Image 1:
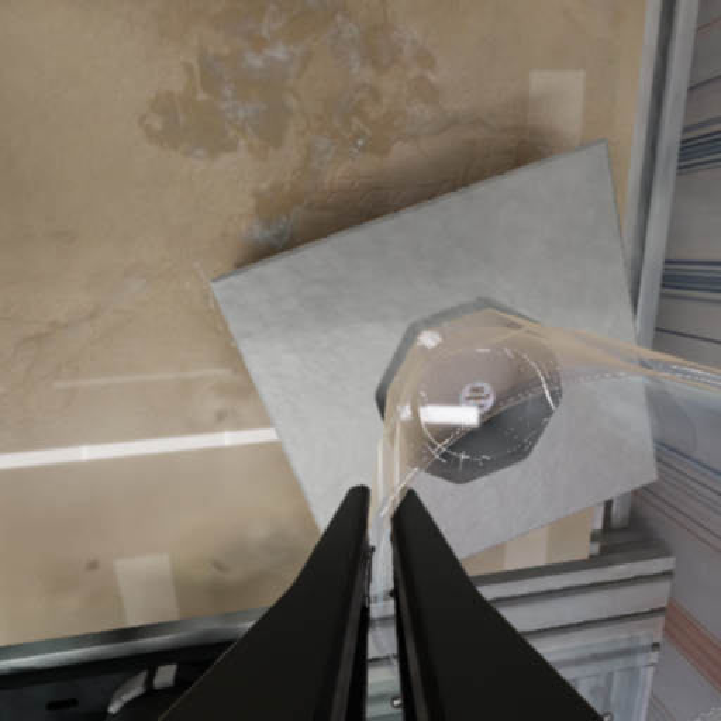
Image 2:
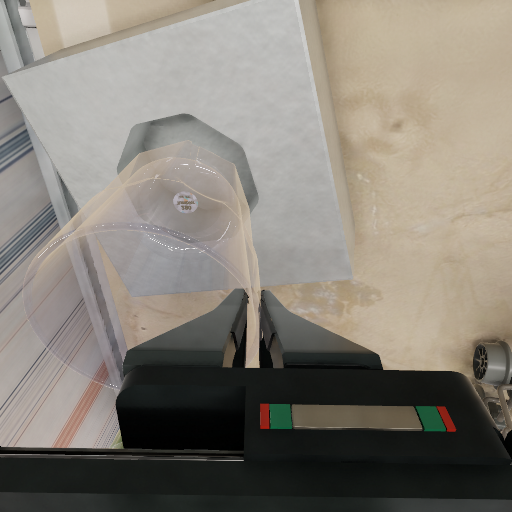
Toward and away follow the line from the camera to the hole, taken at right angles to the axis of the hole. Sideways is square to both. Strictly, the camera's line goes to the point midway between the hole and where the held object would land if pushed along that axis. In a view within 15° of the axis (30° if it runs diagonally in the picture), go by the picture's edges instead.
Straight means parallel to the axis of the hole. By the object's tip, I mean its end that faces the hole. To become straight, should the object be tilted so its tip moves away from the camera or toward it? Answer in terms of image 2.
It should be tilted so its tip moves toward the camera.
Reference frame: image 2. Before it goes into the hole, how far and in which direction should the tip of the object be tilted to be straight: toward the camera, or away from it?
7° toward the camera
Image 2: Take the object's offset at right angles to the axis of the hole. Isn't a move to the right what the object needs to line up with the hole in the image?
No
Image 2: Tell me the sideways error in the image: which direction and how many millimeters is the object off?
Right, 3.8 mm
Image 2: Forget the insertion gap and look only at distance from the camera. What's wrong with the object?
Too far from the camera.
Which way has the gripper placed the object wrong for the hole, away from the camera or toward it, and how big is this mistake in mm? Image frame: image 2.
Away from the camera, 1.7 mm.
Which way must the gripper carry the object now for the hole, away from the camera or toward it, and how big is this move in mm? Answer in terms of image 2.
Toward the camera, 1.7 mm.
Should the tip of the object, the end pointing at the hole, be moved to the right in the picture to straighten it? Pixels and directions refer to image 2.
Yes
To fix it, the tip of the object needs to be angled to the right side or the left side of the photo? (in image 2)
It needs to be angled to the right side.
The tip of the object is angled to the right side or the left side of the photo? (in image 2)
It is angled to the left side.
